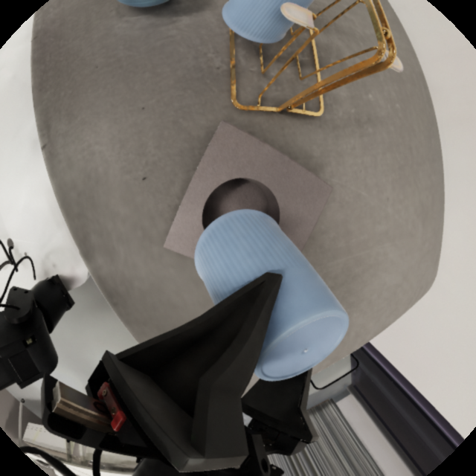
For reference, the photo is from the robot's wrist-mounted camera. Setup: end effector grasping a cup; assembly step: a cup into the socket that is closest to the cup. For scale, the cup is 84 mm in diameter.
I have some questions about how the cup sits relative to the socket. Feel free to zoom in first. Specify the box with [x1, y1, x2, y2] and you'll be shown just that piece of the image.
[90, 80, 370, 360]
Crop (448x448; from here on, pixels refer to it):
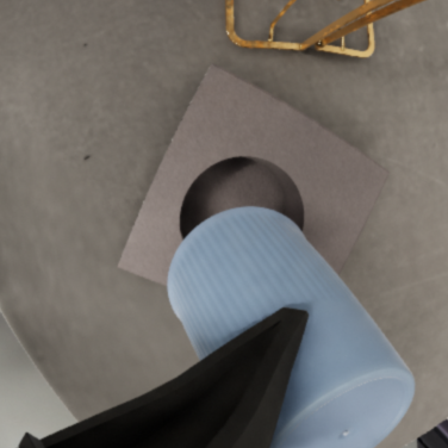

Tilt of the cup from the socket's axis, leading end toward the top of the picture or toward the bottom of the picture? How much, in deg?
Up, 7°

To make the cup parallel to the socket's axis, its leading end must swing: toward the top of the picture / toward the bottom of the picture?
Down

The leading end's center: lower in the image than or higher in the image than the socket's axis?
Lower

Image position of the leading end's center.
(242, 278)

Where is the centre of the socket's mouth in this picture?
(244, 221)

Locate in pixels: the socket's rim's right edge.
(304, 219)

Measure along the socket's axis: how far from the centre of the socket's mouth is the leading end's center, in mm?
Unclear at this size: about 32 to 55 mm. A closer look would settle it.

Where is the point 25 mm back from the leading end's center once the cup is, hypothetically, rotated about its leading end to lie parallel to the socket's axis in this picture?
(254, 297)

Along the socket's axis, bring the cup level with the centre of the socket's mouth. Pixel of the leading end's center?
(228, 257)

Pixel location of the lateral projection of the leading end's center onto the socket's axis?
(262, 236)
